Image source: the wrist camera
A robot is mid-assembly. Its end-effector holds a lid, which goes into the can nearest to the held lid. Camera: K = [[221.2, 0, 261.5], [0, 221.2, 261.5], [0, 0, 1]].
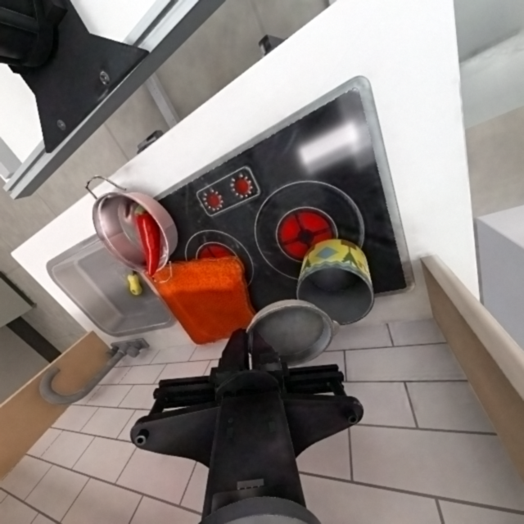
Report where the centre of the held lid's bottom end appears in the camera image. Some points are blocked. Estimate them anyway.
(287, 328)
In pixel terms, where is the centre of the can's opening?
(333, 298)
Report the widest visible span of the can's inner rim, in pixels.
73
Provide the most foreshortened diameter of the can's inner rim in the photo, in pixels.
55
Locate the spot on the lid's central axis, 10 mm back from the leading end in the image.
(289, 339)
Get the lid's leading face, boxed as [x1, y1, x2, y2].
[249, 299, 325, 353]
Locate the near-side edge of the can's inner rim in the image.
(338, 268)
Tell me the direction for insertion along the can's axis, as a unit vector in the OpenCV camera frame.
[0.28, -0.50, 0.82]
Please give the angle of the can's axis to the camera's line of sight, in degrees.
39
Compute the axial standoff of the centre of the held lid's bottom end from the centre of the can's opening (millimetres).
37.4
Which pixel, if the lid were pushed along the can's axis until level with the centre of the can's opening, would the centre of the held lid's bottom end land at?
(295, 297)
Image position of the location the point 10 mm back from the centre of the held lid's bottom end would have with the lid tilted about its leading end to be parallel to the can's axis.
(284, 339)
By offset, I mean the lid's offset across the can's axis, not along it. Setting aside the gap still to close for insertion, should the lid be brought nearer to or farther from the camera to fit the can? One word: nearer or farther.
nearer
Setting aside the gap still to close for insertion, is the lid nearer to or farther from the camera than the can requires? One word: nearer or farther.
farther
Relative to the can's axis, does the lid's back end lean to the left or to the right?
Right
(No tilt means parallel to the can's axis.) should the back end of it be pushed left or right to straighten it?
left
